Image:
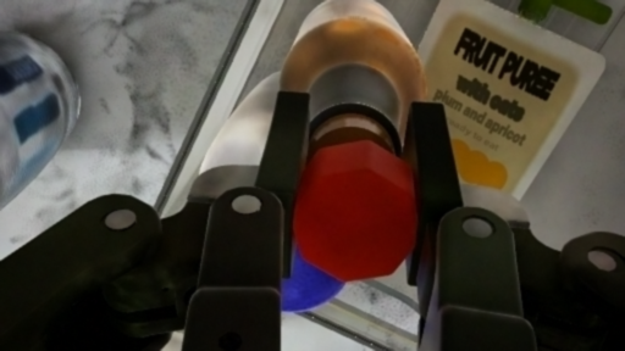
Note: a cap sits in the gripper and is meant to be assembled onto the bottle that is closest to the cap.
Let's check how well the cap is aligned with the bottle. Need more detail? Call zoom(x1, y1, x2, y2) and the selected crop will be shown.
zoom(210, 70, 430, 290)
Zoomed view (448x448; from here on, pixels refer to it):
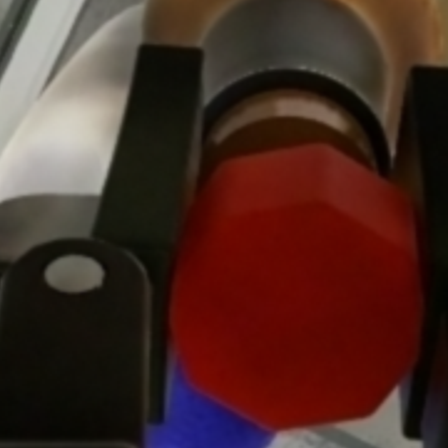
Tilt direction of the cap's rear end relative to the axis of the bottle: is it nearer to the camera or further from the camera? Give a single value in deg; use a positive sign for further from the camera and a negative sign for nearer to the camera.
3
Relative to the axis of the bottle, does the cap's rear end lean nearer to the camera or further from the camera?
Further
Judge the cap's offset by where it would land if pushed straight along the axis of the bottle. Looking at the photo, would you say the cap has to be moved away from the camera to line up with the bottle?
No
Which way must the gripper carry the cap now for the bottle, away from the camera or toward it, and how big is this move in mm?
Toward the camera, 0.6 mm.
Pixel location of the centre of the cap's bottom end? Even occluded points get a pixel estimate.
(298, 258)
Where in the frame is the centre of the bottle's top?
(287, 205)
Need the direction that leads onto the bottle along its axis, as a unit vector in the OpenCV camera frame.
[0.04, -0.35, 0.94]
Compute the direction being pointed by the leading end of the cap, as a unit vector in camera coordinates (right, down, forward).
[0.07, -0.41, 0.91]
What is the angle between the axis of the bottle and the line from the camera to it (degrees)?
20
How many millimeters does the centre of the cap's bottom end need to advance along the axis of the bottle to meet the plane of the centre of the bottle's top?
13.3 mm
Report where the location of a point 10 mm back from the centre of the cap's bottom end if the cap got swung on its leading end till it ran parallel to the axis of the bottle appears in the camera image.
(300, 299)
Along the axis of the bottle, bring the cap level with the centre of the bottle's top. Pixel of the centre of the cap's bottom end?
(295, 210)
